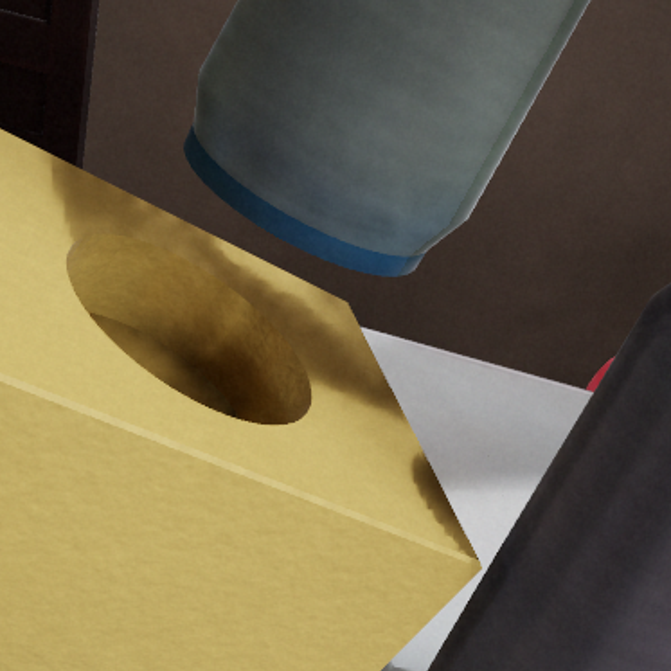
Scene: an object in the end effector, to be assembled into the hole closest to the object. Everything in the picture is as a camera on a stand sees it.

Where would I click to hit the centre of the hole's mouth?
[193, 323]
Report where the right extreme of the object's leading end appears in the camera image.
[417, 264]
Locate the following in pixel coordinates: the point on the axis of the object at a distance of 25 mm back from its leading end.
[401, 22]
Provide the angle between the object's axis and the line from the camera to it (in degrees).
72°
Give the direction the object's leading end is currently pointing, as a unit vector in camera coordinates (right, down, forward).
[-0.42, 0.77, 0.47]
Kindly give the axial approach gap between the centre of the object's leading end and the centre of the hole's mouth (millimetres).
24.8 mm
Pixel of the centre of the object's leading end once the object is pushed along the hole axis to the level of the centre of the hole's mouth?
[202, 339]
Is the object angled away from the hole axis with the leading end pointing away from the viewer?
yes
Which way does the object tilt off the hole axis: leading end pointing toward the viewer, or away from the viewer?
away
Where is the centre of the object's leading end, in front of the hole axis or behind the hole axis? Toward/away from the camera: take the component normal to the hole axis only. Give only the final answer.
in front
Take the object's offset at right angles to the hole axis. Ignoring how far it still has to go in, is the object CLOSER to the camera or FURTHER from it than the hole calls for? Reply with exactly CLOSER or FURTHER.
CLOSER
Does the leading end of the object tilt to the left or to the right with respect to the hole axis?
right
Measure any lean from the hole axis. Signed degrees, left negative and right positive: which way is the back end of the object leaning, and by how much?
-6°
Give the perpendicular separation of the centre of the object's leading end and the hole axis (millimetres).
3.7 mm
